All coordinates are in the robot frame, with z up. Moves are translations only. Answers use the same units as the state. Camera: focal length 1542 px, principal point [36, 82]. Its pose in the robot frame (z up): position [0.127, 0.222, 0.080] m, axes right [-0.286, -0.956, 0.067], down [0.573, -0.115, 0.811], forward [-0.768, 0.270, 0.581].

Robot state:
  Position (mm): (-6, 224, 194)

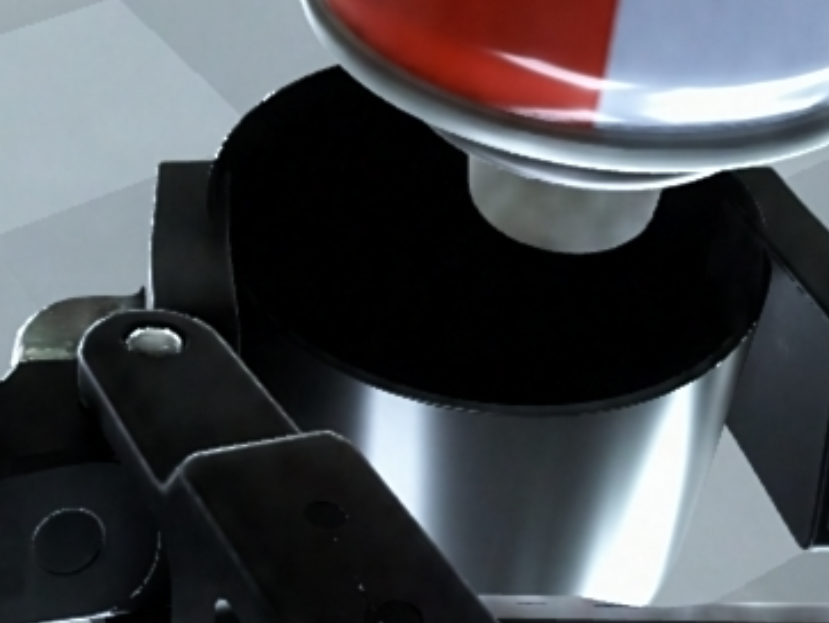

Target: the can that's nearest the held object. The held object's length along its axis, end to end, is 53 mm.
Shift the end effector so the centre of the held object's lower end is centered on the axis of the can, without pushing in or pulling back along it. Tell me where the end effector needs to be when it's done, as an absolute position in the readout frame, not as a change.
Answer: (-6, 217, 194)
